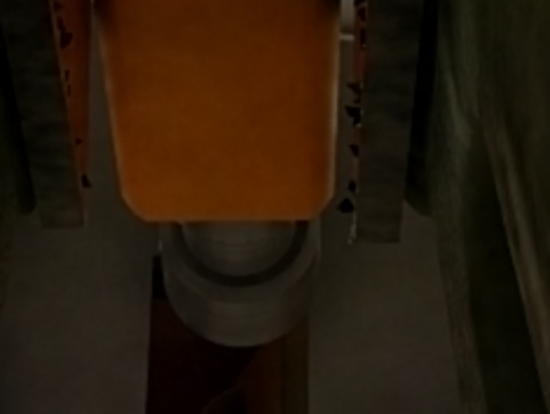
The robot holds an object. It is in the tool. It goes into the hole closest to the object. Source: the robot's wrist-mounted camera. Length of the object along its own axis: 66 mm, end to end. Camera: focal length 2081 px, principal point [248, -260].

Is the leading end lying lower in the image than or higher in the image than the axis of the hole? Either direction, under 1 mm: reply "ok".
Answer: lower
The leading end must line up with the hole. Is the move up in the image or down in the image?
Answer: up
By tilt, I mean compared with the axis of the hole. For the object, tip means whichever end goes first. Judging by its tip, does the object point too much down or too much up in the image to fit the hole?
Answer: up
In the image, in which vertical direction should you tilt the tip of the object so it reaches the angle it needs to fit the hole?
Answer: Down
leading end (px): [241, 275]
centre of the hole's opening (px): [229, 342]
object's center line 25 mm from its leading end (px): [231, 42]
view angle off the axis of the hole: 26°
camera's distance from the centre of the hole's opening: 12.4 cm
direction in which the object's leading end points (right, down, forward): [0.01, 0.60, 0.80]
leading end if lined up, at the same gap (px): [289, 248]
